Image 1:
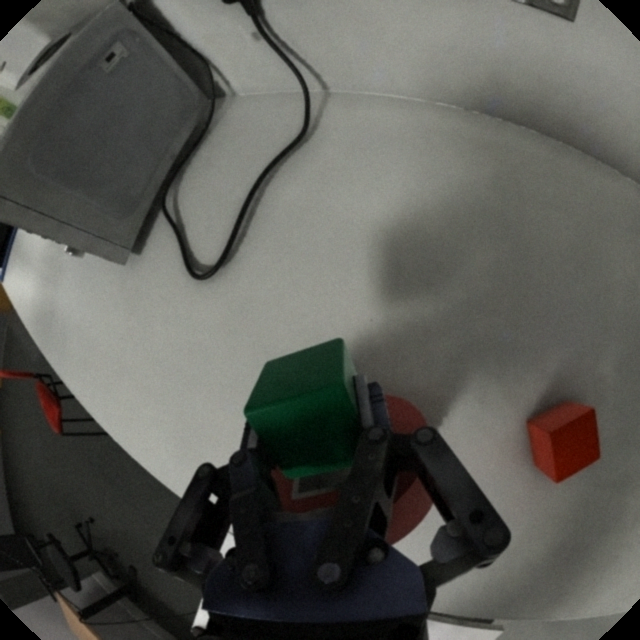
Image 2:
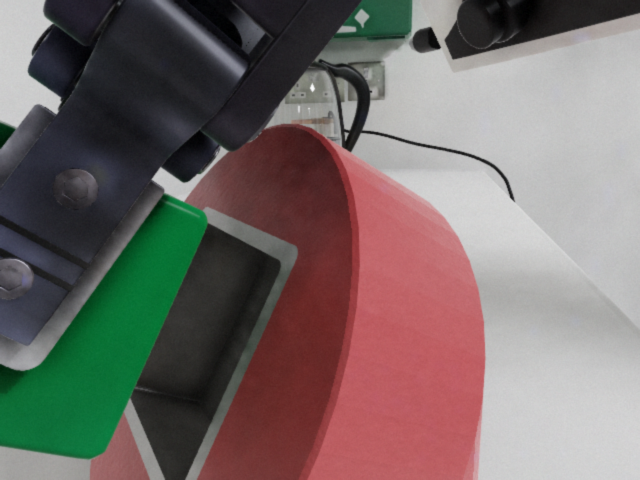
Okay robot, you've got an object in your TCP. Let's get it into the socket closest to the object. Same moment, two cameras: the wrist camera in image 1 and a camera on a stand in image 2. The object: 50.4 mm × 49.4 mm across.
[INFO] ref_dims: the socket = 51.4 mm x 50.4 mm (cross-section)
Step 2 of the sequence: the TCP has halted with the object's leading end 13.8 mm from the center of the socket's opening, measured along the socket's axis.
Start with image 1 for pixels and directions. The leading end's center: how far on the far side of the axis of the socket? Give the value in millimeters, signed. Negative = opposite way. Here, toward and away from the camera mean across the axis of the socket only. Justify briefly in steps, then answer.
Image 1: leading end at (331, 440), socket at (338, 452)
Image 2: leading end at (140, 303), socket at (191, 335)
Let g be the gap along the axis, d the offset away from image 1's camera, and s the offset to the right in image 1
s ≈ 0.4 mm
In image 1 it looks 8.0 mm out along the axis: 0.76 g + 0.66 d = 8.0
In image 2 it looks -3.7 mm across the axis (down is positive): 0.99 d + 0.15 s = -3.7
Solving: g = 13.8 mm, d = -3.8 mm
Answer: -3.8
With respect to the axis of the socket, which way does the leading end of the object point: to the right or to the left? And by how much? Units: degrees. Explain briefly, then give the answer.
Leading end at (331, 440)
50 mm back along its center line: (296, 371)
If it were straight, that would be at (289, 373)
The difference has a component of 7.3 px to the right
At about 1.98 px/mm, that's 7.3 / 1.98 = 3.7 mm
Its tail end leans asin(3.7 / 50) = 4° that way, so its leading end points to the left
Answer: 4° left
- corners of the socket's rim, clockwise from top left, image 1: (306, 436), (373, 413), (381, 472), (297, 493)
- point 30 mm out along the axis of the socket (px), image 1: (316, 418)
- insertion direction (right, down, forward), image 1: [0.44, 0.85, 0.29]
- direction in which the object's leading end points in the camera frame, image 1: [0.37, 0.88, 0.29]
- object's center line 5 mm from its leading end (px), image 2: (118, 296)
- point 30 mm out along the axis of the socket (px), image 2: (60, 298)
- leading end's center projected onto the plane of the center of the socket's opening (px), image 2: (194, 320)
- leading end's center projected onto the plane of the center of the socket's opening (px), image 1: (341, 455)
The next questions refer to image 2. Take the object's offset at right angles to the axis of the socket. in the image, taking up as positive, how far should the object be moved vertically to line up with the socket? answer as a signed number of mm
-3.7 mm
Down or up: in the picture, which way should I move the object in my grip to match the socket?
down
